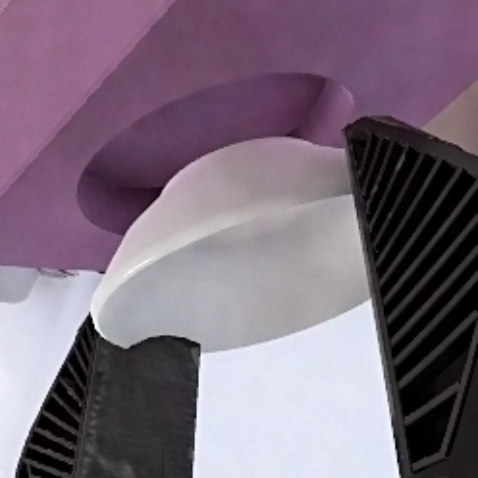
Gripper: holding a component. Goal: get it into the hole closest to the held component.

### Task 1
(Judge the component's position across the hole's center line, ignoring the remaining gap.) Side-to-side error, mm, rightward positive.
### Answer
2.5 mm

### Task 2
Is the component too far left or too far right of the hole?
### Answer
right

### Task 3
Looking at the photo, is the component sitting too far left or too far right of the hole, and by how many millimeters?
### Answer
Too far right, 2.5 mm

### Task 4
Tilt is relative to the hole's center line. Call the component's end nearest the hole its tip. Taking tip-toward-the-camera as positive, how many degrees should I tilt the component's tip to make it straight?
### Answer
3.7 degrees

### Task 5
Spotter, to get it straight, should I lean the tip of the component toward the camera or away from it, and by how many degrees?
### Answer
Toward the camera, 3.7°

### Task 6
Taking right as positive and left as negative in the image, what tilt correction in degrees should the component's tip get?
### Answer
-3.6°
